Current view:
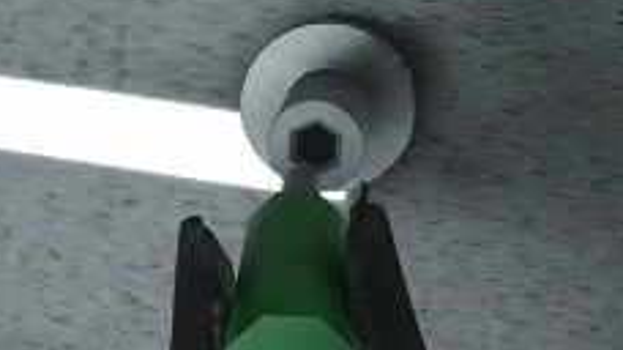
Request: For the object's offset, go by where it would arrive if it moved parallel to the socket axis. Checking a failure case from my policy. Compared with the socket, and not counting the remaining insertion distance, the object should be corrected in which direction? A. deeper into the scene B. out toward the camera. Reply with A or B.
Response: A
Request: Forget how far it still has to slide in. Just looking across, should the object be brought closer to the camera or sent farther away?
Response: farther away
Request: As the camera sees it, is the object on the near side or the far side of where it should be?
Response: the near side
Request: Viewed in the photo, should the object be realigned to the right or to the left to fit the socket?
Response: Right
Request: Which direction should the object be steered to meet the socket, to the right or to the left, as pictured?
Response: It should be steered to the right.
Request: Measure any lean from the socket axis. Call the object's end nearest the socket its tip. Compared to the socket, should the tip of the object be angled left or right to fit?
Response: Right.
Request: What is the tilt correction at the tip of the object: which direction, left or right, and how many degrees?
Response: Right, 5°
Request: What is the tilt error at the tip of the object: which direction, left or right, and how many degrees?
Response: Left, 5°
